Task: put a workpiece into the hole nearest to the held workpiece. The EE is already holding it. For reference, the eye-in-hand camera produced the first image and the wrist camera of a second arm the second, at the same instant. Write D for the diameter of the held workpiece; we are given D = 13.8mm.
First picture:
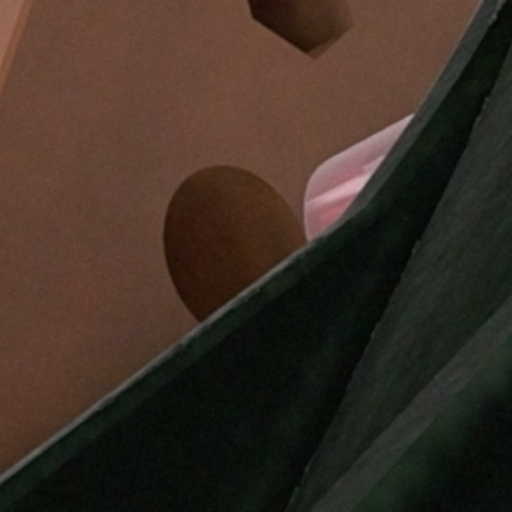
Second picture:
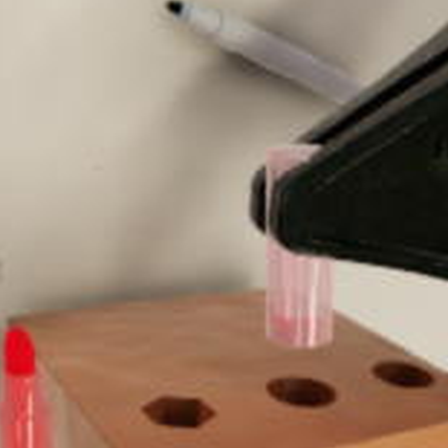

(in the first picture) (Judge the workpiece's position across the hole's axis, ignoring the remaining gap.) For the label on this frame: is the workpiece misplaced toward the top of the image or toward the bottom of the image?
Bottom

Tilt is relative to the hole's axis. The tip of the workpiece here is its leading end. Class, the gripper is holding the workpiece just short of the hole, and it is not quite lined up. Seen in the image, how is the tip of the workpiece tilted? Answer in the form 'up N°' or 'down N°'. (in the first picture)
down 3°

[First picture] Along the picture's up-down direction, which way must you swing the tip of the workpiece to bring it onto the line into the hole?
Upward

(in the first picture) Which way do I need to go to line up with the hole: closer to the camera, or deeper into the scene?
Closer to the camera.

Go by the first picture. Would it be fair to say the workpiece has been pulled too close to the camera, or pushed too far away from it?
pushed

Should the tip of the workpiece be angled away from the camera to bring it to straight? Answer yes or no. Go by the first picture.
yes

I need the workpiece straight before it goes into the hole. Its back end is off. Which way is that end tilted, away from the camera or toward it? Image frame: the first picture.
Away from the camera.

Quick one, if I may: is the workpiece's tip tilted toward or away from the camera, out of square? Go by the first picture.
Toward
